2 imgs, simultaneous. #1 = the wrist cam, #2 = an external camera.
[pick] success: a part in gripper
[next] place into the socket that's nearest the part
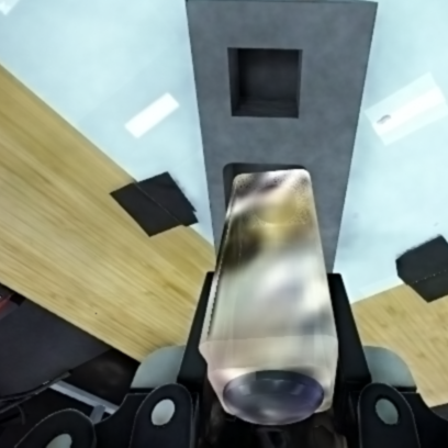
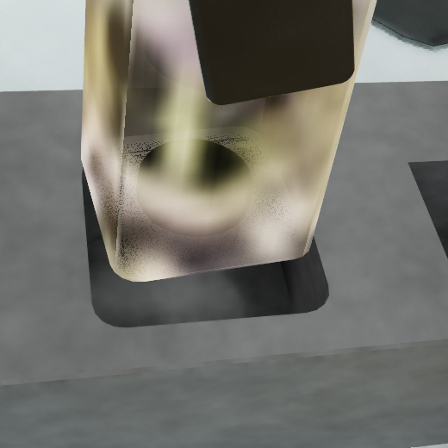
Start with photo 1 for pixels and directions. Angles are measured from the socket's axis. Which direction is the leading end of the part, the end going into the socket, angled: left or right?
left

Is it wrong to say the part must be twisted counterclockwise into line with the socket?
Yes

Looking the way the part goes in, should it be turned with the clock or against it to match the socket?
With it

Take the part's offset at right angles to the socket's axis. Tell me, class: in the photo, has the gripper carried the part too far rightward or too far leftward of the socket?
It has carried it too far rightward.

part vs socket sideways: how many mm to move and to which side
5.2 mm, left

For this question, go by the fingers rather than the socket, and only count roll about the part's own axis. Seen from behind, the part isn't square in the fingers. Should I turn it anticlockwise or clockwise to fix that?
clockwise

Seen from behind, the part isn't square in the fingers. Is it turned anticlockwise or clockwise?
anticlockwise

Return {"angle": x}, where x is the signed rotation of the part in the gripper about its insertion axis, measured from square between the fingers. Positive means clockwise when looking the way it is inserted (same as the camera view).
{"angle": -8.3}

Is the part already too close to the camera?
Yes

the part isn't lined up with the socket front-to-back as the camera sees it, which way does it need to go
back, away from the camera

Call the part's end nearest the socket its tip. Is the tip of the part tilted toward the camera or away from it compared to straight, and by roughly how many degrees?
Toward the camera, 1.7°

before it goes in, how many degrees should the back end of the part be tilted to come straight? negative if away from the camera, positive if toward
+1.7°
